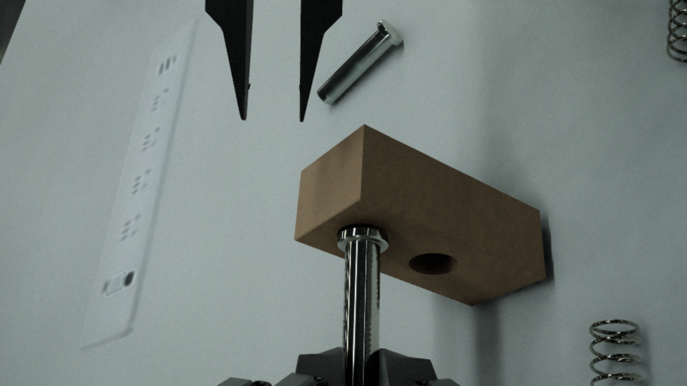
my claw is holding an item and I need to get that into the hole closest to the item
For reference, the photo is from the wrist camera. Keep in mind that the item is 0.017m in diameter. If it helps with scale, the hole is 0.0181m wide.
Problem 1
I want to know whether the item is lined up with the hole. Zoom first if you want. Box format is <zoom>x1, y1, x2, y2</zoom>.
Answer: <zoom>260, 156, 490, 386</zoom>
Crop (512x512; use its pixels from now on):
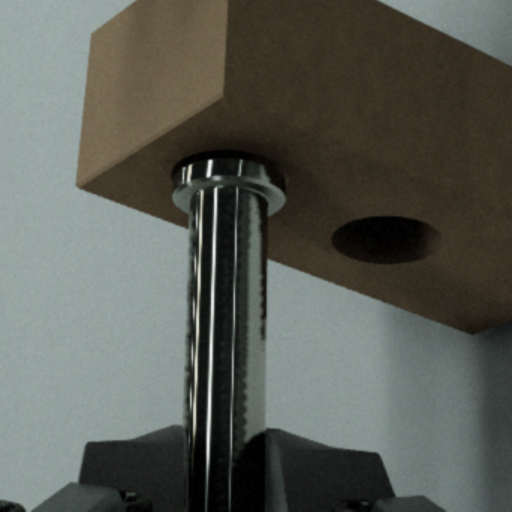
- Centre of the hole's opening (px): (229, 178)
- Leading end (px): (229, 180)
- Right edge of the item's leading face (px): (285, 181)
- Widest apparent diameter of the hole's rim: 117 px
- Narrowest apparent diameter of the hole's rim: 54 px
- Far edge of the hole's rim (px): (228, 204)
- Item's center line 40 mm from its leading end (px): (223, 441)
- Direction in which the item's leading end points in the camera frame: [0.03, -0.88, 0.46]
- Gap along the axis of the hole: 0.2 cm
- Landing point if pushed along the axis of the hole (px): (229, 166)
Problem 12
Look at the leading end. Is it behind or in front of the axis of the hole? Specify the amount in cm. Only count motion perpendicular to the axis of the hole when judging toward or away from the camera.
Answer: In front, 0.4 cm
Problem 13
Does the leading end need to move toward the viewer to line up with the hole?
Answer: No
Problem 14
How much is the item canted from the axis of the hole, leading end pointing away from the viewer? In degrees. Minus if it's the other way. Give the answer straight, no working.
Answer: -3.5
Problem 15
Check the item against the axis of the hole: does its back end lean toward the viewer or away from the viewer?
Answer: Away
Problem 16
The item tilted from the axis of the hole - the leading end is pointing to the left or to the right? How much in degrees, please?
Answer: Left, 1.4°
